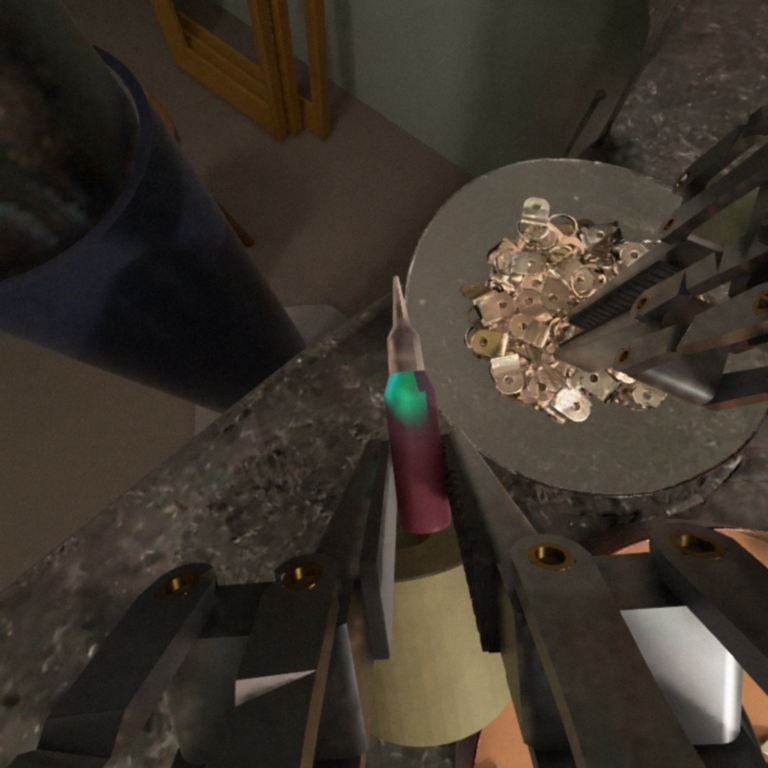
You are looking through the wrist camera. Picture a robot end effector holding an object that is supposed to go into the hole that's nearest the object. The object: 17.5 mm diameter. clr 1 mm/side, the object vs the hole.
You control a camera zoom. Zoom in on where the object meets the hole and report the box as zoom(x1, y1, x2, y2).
zoom(270, 300, 690, 720)
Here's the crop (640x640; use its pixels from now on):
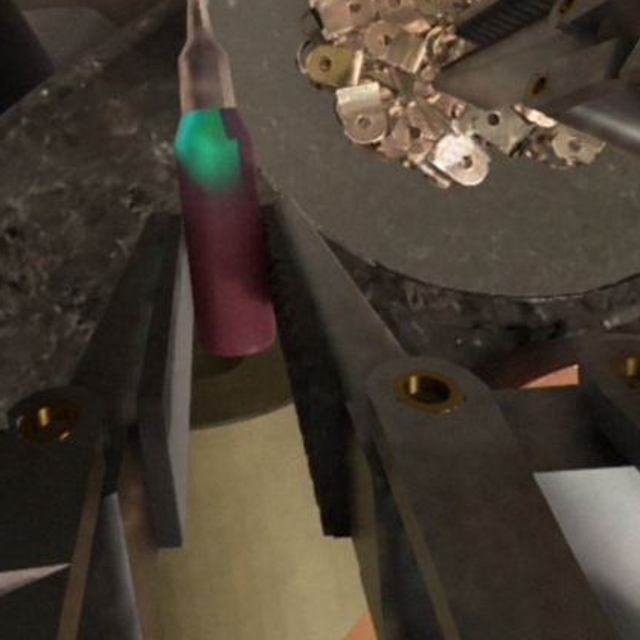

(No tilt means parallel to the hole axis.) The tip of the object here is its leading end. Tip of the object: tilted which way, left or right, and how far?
3° to the left

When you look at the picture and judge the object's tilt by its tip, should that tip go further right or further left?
The tip should go further right.
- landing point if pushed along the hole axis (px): [246, 396]
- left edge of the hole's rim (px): [169, 368]
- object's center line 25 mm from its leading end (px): [222, 227]

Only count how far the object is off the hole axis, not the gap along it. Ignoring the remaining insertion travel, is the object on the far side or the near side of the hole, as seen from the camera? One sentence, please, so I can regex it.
It is on the near side.
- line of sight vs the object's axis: 71 deg
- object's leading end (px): [236, 342]
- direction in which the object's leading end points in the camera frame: [0.12, 0.99, -0.04]
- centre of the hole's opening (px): [206, 362]
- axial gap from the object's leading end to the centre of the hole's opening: 12 mm
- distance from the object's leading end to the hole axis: 25 mm
